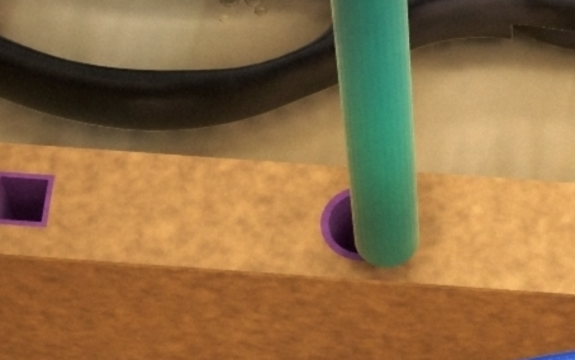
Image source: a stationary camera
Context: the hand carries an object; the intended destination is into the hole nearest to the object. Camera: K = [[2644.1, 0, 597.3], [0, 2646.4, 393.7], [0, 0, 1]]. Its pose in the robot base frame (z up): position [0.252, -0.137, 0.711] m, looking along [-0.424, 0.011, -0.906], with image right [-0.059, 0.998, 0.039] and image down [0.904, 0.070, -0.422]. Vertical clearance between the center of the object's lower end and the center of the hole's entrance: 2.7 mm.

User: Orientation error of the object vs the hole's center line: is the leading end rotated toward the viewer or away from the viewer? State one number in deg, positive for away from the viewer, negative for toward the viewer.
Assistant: 0

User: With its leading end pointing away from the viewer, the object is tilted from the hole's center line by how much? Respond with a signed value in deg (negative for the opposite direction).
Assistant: 0

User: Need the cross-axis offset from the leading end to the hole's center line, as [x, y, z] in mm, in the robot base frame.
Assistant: [-4.1, -3.3, 0.0]

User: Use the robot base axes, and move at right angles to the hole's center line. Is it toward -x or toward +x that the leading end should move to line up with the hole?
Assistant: -x

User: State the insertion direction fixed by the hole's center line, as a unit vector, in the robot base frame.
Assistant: [0.00, 0.00, -1.00]

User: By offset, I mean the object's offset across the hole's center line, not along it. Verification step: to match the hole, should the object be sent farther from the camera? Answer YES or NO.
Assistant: YES

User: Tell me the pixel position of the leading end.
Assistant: (387, 245)

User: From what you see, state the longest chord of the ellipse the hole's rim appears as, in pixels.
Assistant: 70

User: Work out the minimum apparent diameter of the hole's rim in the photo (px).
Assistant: 60

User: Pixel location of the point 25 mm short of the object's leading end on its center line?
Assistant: (379, 136)

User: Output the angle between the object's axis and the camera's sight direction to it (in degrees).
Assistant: 28

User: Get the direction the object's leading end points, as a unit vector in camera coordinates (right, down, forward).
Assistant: [-0.04, 0.41, 0.91]

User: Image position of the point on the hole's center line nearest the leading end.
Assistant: (362, 212)

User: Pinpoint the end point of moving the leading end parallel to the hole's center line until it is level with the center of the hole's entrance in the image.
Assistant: (388, 256)
